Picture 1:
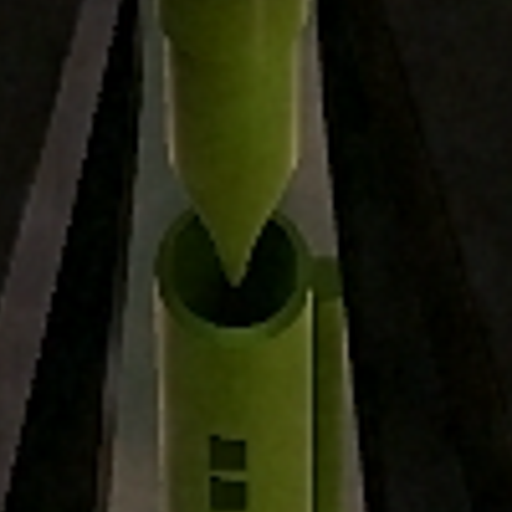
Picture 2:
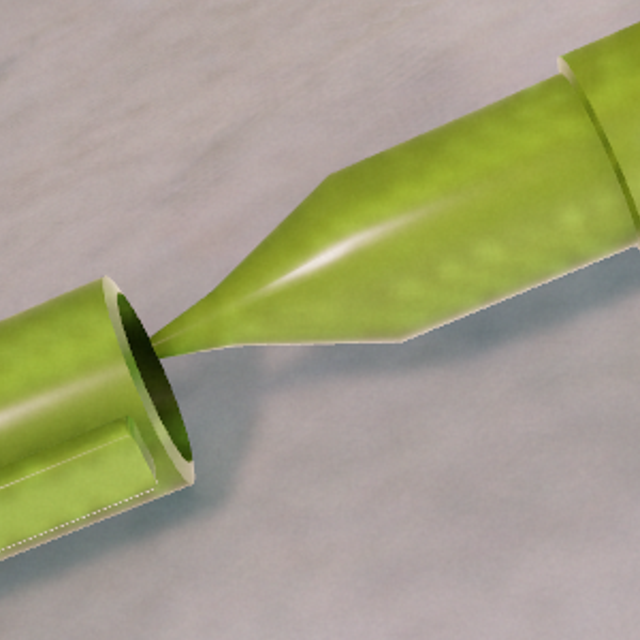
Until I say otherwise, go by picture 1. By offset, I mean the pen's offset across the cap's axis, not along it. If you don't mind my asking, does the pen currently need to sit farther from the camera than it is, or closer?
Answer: farther
